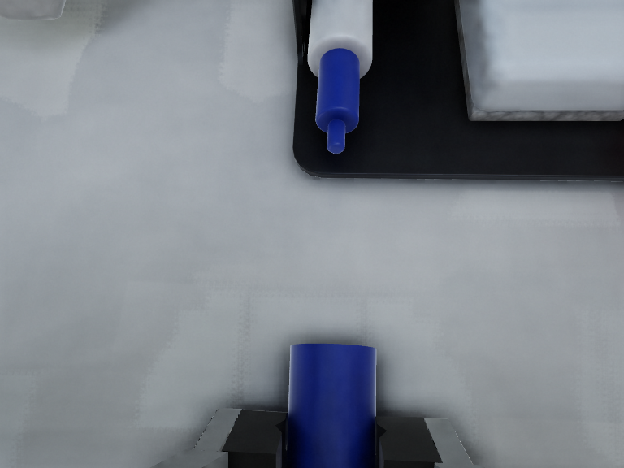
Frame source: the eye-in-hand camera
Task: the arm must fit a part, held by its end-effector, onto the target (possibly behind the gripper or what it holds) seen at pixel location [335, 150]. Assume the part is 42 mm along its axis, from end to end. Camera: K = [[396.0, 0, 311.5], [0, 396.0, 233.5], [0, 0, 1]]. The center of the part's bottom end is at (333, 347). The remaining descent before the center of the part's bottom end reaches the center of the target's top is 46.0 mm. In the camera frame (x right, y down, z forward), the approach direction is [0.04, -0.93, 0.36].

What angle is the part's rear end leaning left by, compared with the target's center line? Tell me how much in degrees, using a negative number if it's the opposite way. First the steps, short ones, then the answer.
Leading end at (333, 347)
20 mm back along its center line: (331, 449)
If it were straight, that would be at (330, 449)
The difference has a component of 0.2 px right
At about 4.91 px/mm, that's 0.2 / 4.91 = 0.0 mm
Its rear end leans asin(0.0 / 20) = 0° that way
=> 0

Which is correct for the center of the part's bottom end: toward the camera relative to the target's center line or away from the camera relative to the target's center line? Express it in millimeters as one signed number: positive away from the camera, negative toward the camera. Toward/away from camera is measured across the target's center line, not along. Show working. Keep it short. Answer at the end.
Leading end at (333, 347), target at (335, 150)
Gap along the axis ≈ 46.0 mm
Pushed straight on, it lands at (337, 166)
Its miss has a component of 16.9 px away from the camera
Scale that way ≈ 2.12 px/mm
Offset = 16.9 / 2.12 = 8.0 mm
=> 8.0
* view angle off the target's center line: 57°
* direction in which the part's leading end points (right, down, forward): [0.04, -0.94, 0.35]
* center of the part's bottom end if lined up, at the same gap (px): (331, 343)
